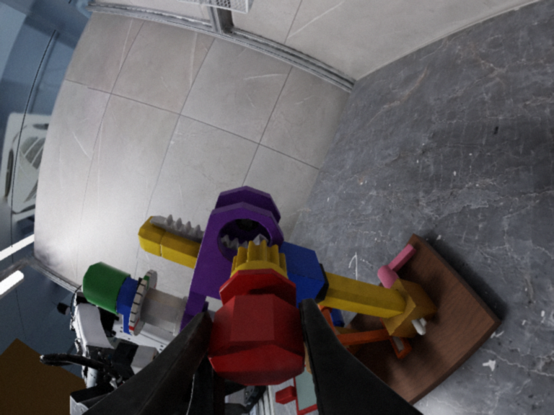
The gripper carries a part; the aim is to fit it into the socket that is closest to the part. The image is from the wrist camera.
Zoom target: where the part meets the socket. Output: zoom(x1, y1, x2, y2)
zoom(210, 180, 310, 280)
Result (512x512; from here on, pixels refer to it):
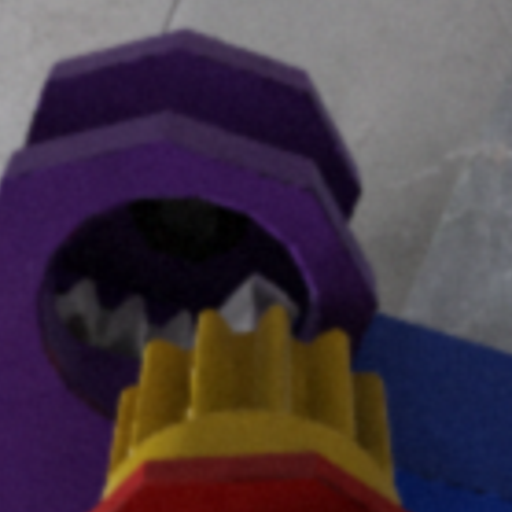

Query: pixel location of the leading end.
[258, 294]

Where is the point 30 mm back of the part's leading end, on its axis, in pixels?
[253, 460]

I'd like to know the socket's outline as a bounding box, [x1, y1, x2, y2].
[152, 169, 231, 241]

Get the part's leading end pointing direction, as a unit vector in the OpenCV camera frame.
[-0.04, -0.43, 0.90]

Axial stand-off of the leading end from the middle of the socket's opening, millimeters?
13.6 mm

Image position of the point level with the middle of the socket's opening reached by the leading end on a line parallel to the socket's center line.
[258, 240]

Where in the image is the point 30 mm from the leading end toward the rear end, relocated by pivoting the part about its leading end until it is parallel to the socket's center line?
[258, 449]

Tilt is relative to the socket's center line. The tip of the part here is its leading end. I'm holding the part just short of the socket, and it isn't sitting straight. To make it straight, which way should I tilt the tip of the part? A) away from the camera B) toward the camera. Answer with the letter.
A

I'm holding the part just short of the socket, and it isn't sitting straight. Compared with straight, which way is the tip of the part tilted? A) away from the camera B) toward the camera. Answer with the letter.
B

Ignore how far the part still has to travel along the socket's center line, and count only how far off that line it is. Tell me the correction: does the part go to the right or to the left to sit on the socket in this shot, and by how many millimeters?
To the left, 8.5 millimeters

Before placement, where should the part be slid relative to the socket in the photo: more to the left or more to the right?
It should be slid more to the left.

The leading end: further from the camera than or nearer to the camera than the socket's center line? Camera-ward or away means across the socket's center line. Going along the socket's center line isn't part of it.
further

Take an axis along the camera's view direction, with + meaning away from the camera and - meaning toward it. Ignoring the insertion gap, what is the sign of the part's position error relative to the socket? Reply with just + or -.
+

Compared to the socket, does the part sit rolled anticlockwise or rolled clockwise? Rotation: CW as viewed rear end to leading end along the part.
clockwise

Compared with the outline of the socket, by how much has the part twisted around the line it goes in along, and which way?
Clockwise, 19°.

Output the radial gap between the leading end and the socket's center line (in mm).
9.5 mm
